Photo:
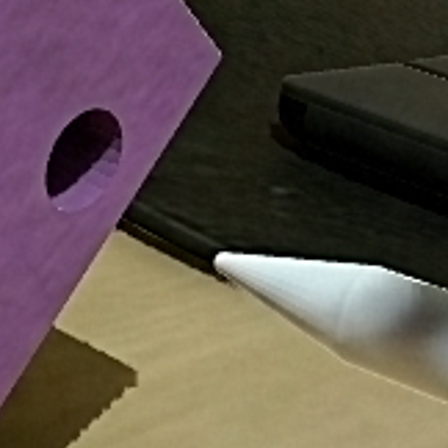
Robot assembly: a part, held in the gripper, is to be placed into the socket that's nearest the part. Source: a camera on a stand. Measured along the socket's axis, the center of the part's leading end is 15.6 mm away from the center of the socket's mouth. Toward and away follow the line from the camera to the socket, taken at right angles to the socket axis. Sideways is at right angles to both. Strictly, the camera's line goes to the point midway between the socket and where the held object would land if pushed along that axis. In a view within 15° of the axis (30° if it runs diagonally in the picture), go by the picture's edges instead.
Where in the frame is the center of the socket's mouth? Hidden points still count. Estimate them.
[85, 160]

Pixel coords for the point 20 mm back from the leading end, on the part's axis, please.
[393, 326]

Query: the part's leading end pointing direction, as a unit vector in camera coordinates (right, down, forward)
[-0.83, -0.14, 0.54]

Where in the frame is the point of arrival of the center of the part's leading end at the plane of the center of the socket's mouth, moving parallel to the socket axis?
[101, 207]

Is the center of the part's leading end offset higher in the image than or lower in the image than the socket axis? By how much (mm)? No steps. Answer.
lower, 3.6 mm

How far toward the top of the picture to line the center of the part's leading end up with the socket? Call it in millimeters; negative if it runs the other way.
3.6

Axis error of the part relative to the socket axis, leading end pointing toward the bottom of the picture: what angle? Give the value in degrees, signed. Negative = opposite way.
3

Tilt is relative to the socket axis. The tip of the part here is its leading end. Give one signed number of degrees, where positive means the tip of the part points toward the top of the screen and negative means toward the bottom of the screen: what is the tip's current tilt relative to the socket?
-3

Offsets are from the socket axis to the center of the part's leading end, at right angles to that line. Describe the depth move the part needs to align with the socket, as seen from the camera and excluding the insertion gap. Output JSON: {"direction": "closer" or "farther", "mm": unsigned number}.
{"direction": "closer", "mm": 5.6}

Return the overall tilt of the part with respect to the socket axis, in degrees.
4°
